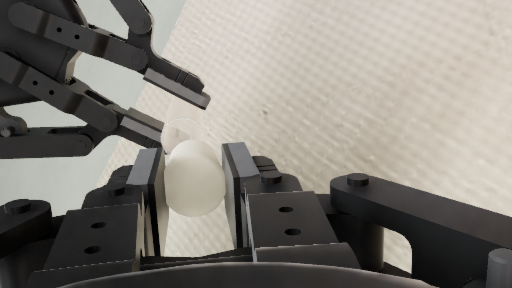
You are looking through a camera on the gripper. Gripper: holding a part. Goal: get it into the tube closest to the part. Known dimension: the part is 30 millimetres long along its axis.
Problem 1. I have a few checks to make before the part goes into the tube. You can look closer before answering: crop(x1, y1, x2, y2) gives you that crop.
crop(70, 60, 250, 240)
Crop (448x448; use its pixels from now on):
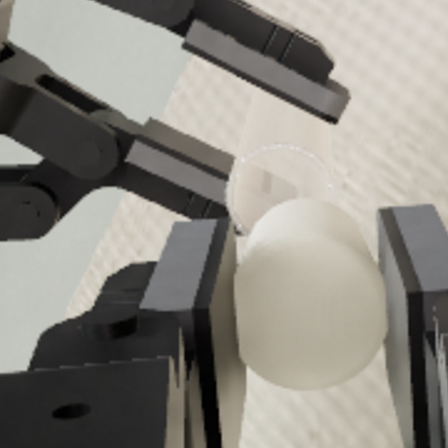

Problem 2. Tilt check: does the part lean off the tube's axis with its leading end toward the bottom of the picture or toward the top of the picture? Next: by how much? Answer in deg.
1° down

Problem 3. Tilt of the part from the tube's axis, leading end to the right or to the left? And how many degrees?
1° left

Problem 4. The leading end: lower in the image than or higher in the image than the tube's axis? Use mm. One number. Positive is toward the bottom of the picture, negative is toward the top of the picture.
-5.7

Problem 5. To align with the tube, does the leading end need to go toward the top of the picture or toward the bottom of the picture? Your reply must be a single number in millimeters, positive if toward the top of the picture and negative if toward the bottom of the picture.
-5.7
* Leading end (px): [306, 253]
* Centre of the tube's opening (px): [281, 197]
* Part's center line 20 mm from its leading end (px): [307, 292]
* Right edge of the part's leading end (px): [365, 251]
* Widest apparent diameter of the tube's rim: 96 px
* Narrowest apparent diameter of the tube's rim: 92 px

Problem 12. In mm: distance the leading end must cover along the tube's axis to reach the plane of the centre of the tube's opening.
Unclear when looking along the axis: roughly 57 to 83 mm. A look from the side would settle it.
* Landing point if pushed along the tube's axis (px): [307, 166]
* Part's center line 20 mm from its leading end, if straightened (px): [305, 295]
